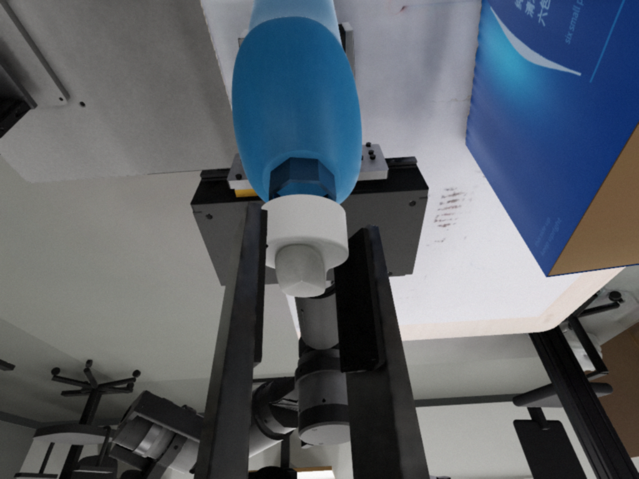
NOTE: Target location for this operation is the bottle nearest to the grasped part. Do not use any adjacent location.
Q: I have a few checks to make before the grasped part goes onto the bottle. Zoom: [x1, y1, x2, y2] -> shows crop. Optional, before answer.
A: [210, 160, 390, 340]
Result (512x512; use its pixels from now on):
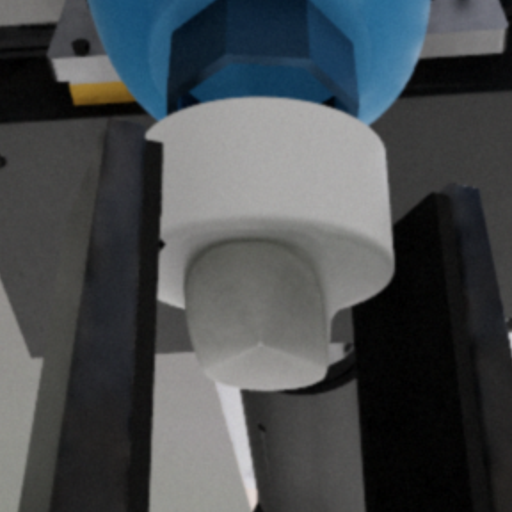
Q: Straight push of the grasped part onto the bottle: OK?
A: Not yet. Tilt the grasped part's back end 16° toward the camera, pivoting on its leading end. Then guide it straight on.
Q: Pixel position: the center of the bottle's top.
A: (261, 128)
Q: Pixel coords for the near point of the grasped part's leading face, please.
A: (261, 96)
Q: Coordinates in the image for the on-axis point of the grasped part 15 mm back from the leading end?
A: (261, 270)
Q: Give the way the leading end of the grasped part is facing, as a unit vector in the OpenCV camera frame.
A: [-0.01, -0.92, 0.40]
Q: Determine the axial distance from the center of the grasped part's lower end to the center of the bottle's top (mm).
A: 6
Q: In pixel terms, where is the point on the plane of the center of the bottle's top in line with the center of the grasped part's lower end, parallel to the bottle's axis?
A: (262, 129)
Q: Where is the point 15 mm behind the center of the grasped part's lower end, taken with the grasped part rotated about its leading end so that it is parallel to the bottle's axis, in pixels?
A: (263, 253)
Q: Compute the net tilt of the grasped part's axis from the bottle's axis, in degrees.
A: 16
